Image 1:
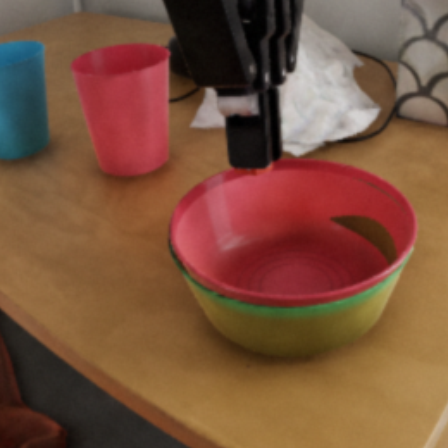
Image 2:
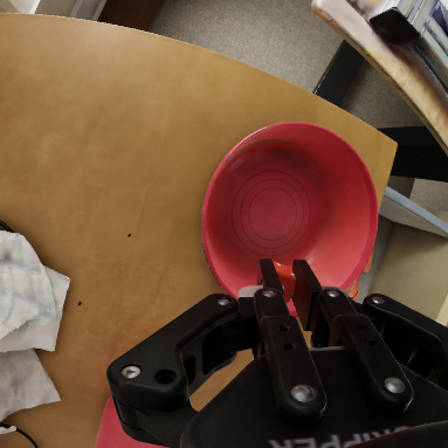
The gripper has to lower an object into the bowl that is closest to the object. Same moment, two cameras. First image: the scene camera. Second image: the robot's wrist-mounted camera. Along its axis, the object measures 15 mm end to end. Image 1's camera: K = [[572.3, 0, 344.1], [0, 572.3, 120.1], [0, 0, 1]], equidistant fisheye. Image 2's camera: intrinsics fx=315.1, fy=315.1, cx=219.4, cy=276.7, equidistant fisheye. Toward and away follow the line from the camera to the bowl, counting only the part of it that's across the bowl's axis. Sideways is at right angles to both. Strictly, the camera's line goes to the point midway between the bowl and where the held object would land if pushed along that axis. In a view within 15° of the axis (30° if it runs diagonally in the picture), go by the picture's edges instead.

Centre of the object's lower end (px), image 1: [253, 171]
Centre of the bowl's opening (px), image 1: [292, 216]
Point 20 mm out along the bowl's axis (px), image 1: [291, 181]
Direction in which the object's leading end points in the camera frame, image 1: [0.05, 0.99, 0.16]
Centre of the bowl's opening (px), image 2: [302, 224]
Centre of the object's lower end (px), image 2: [277, 275]
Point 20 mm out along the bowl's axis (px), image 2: [319, 231]
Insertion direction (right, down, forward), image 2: [-0.23, -0.32, 0.92]
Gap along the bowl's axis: 11.1 mm
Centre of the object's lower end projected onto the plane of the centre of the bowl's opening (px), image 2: [270, 269]
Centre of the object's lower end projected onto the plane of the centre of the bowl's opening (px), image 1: [255, 190]
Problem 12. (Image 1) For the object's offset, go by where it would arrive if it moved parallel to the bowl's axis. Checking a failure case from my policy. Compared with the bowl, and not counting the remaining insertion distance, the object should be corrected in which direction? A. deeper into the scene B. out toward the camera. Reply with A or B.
B
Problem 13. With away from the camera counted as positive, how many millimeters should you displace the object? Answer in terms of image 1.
-27.2 mm
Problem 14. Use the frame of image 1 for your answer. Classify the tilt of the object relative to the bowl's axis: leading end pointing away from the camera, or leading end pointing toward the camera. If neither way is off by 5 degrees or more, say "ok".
Toward
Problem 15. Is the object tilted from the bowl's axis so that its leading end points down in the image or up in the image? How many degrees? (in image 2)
12 degrees up
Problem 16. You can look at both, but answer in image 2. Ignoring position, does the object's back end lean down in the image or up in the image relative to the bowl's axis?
Down
